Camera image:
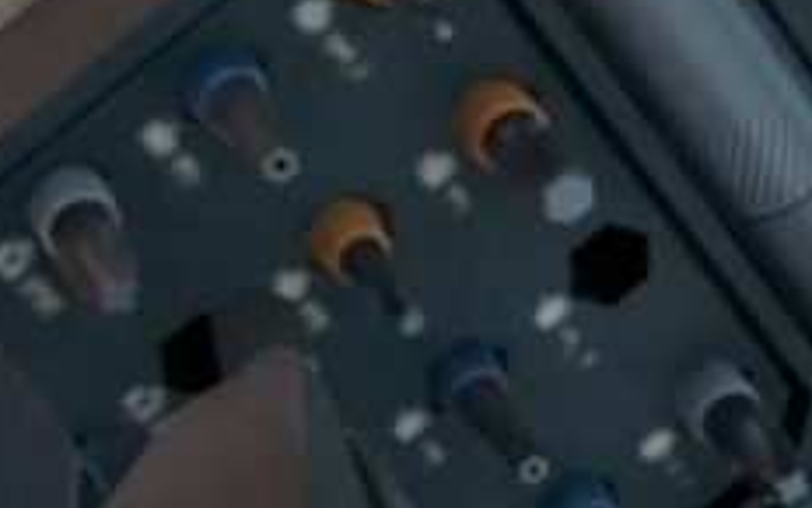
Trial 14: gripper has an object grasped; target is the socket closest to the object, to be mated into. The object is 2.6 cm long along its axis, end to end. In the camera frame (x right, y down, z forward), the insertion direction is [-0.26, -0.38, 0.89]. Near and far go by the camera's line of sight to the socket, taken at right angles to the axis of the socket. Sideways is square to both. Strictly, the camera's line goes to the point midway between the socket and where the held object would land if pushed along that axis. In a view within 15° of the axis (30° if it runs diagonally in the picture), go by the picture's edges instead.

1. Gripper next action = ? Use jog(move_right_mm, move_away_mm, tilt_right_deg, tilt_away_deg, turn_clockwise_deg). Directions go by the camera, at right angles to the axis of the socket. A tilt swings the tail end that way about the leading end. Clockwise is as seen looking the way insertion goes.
jog(-4.5, 7.4, 7, 1, 0)

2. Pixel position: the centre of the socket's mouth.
(204, 355)

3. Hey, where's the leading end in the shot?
(252, 321)

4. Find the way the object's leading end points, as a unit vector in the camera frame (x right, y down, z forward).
[-0.15, -0.42, 0.89]

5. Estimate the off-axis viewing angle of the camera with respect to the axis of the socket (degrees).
33

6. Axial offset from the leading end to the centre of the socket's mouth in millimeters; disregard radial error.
11 mm

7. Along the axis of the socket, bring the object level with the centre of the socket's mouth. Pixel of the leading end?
(212, 258)
